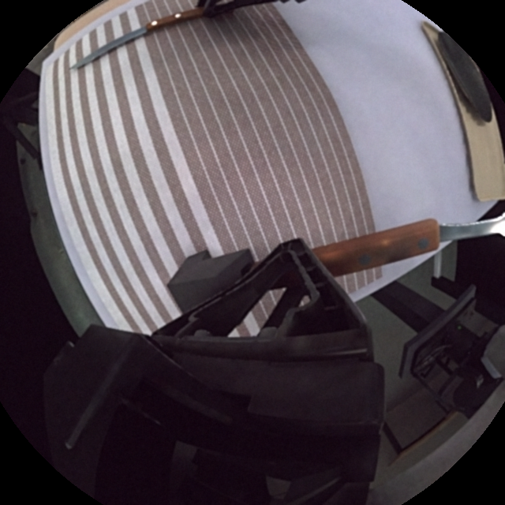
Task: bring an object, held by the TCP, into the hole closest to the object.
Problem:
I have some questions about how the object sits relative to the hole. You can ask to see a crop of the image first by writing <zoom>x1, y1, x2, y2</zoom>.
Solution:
<zoom>220, 180, 380, 340</zoom>
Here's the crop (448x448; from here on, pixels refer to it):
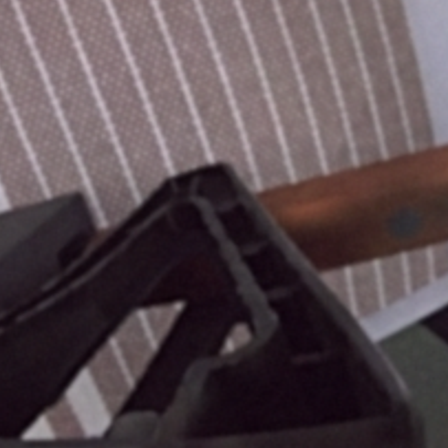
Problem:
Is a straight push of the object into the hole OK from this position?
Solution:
No. Twist the object 12° clockwise, as seen from its back end. Move the object 2 mm nearer to the camera. Then push it straight in.
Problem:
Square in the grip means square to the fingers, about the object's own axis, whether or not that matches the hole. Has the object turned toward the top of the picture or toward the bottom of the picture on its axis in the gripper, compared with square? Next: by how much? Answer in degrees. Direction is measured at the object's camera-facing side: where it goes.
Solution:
Up, 2°
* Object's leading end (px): [101, 272]
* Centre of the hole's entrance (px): [86, 275]
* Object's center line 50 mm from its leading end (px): [352, 220]
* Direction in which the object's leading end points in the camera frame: [-0.81, 0.22, 0.54]
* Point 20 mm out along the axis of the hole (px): [175, 260]
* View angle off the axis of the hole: 55°
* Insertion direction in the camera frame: [-0.81, 0.20, 0.54]
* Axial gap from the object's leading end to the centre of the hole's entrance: 3 mm
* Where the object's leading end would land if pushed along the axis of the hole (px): [90, 274]
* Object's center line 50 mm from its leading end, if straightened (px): [353, 225]
